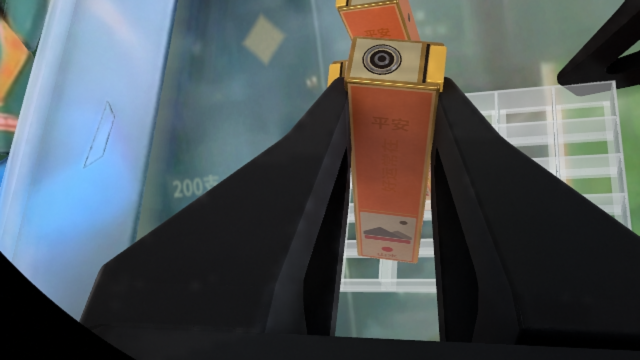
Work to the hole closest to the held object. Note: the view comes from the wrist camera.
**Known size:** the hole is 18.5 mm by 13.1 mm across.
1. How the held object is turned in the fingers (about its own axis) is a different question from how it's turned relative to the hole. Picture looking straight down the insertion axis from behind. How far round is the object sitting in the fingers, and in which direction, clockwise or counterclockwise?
6° clockwise
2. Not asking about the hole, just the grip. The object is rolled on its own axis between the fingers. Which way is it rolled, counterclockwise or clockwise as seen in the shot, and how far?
Clockwise, 6°
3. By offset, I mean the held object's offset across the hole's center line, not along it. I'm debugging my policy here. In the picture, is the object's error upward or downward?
Downward
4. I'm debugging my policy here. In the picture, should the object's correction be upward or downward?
Upward
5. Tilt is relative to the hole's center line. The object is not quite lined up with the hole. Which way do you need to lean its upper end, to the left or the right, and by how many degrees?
To the left, 14°
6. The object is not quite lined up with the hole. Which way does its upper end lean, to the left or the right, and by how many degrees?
To the right, 14°
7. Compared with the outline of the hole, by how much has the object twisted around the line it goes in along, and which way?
Clockwise, 4°.
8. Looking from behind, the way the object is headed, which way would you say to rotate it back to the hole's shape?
Counterclockwise.
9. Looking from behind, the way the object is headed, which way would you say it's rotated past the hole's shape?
Clockwise.
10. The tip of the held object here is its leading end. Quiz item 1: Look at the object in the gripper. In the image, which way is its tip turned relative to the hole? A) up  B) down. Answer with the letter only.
B
